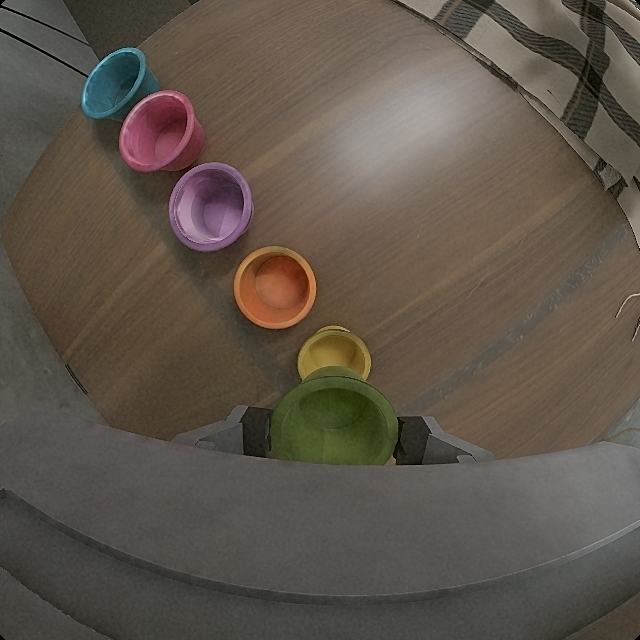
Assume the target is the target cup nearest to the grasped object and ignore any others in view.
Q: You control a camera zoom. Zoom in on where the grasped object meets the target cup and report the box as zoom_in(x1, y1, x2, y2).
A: zoom_in(230, 270, 460, 500)
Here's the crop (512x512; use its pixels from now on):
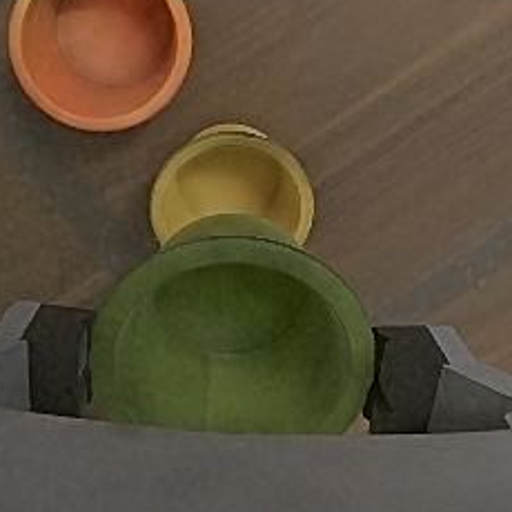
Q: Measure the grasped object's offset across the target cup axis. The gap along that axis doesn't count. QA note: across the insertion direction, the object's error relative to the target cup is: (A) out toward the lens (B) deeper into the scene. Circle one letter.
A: A
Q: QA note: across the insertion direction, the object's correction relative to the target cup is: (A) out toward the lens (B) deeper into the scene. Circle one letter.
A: B
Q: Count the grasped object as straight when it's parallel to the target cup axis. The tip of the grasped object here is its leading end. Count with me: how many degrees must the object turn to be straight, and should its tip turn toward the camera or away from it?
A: 5 degrees, toward the camera.
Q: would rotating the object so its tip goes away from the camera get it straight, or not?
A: no
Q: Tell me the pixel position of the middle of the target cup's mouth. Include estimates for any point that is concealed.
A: [231, 212]
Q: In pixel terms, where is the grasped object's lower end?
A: [232, 288]
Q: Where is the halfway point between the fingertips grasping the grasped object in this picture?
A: [231, 351]
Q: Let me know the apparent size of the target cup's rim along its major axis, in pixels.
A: 138
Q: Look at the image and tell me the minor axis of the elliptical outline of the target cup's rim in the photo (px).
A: 126
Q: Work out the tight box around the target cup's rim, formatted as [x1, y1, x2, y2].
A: [163, 146, 300, 273]
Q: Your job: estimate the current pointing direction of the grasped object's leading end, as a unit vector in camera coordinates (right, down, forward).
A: [0.04, -0.15, 0.99]
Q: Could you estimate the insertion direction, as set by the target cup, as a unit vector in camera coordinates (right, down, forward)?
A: [0.03, -0.24, 0.97]
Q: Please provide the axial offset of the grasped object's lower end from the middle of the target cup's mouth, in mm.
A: 80
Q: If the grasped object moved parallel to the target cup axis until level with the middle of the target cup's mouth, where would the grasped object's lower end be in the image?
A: [228, 171]
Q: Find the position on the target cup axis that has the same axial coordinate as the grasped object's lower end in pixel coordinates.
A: [237, 343]
